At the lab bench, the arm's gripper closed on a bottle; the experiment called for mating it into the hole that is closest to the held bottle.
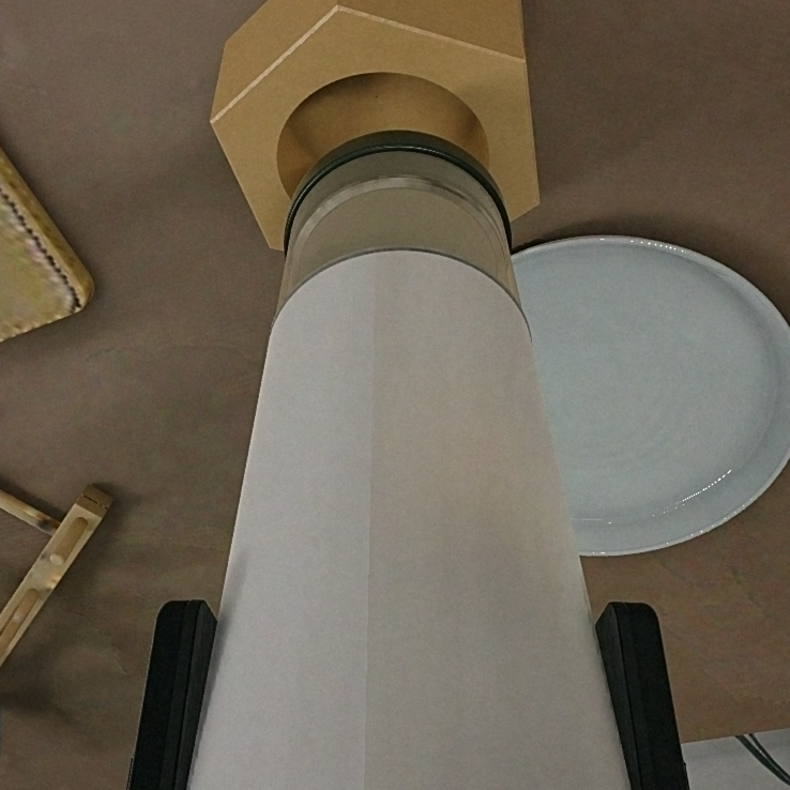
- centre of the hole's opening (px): (383, 165)
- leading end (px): (397, 232)
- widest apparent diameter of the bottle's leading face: 217 px
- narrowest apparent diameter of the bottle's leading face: 192 px
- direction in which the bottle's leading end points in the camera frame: [0.00, -0.63, 0.78]
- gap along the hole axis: 3.6 cm
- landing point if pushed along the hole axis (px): (396, 152)
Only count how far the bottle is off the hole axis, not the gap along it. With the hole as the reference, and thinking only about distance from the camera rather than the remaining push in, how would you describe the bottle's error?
Closer to the camera than the target
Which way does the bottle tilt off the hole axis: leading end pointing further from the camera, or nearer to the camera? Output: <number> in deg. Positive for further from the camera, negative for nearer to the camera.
15
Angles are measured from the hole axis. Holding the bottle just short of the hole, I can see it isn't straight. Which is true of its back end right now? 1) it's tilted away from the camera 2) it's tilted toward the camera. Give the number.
2
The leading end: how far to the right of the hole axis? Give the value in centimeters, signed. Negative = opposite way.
0.4
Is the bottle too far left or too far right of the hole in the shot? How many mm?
Right, 4 mm
